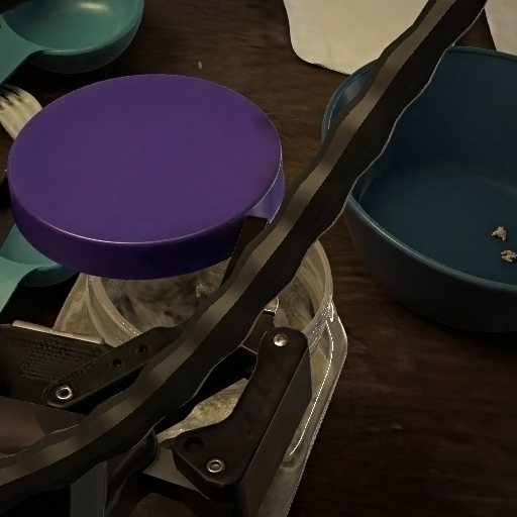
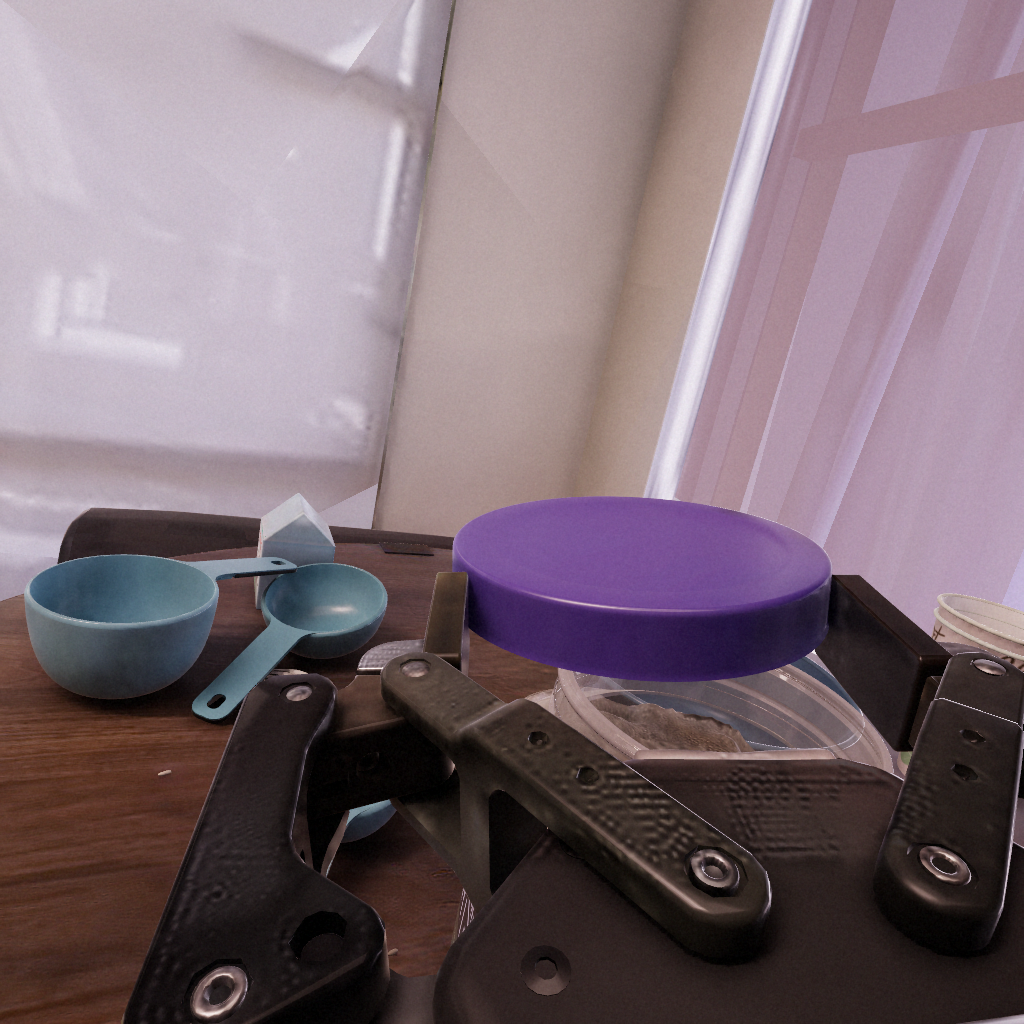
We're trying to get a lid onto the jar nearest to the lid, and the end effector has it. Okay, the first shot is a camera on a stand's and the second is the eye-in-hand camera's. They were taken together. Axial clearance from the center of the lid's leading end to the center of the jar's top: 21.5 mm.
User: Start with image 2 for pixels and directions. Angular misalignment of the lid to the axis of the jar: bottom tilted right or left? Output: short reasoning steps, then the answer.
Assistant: Bottom at (631, 591)
10 mm back along its center line: (633, 555)
If it were straight, that would be at (641, 556)
The difference has a component of 7.5 px left
At about 3.93 px/mm, that's 7.5 / 3.93 = 1.9 mm
Its rear end leans asin(1.9 / 10) = 11° that way, so its bottom points right
Final answer: right
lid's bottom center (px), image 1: (148, 185)
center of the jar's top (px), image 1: (214, 266)
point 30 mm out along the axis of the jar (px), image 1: (226, 205)
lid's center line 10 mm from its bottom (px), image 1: (145, 163)
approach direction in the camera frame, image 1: [-0.17, 0.68, 0.71]
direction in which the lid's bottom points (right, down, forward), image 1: [0.03, 0.74, 0.68]
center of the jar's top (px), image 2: (721, 694)
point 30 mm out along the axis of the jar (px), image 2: (755, 591)
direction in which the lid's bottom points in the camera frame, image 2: [-0.01, 0.97, 0.26]
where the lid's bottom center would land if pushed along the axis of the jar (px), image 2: (611, 663)
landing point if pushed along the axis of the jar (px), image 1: (141, 229)
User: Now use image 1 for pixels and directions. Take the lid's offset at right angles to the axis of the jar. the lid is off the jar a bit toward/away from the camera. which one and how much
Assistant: away, 11.6 mm
